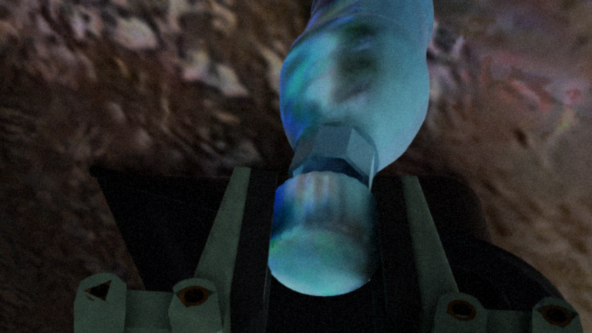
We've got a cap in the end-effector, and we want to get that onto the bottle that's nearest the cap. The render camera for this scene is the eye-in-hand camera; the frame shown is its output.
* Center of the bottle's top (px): (328, 187)
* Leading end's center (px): (323, 210)
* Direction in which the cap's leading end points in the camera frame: [0.04, -0.68, 0.73]
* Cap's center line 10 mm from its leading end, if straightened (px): (317, 231)
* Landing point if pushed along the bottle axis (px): (330, 182)

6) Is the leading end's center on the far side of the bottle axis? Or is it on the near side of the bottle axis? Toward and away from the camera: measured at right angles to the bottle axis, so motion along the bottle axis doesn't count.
Near side

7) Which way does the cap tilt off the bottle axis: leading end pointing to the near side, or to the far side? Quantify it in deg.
7 degrees to the near side

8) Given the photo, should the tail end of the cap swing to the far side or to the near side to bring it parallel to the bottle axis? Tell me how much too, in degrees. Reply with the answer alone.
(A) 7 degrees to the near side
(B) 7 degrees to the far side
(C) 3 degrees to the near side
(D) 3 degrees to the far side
A

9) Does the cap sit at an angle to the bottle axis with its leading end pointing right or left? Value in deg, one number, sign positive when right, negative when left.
-10

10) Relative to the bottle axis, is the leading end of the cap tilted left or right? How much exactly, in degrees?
10 degrees left
